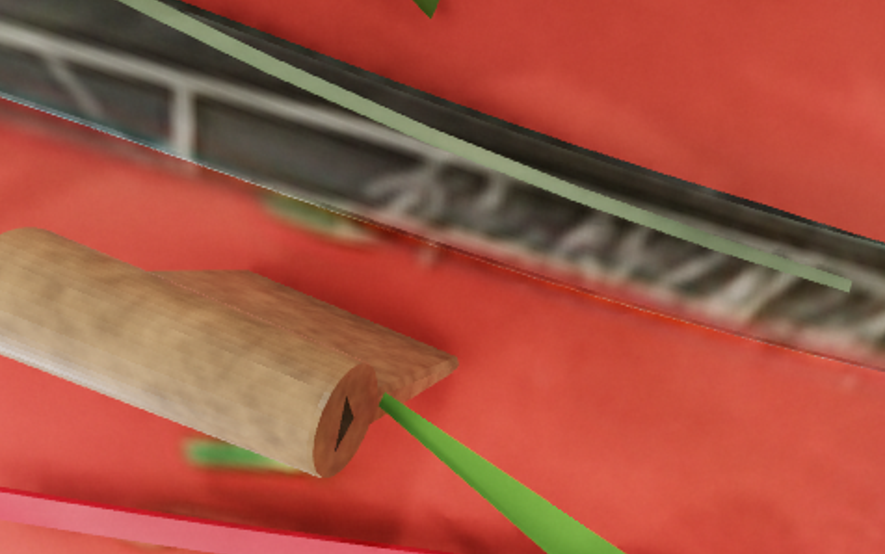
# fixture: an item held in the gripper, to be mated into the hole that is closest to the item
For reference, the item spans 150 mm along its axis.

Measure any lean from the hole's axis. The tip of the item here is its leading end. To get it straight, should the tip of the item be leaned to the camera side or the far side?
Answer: Lean it 7° to the camera side.

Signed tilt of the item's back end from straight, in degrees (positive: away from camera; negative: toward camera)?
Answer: -7°

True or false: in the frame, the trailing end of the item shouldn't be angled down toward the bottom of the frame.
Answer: True

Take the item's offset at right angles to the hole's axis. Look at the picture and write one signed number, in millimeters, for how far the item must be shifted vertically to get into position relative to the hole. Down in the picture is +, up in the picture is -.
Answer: +4.3 mm

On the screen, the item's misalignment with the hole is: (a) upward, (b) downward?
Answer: (a) upward

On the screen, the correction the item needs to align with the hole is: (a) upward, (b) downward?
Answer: (b) downward

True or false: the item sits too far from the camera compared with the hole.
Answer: True

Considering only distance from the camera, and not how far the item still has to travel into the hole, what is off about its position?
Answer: It is too far from the camera
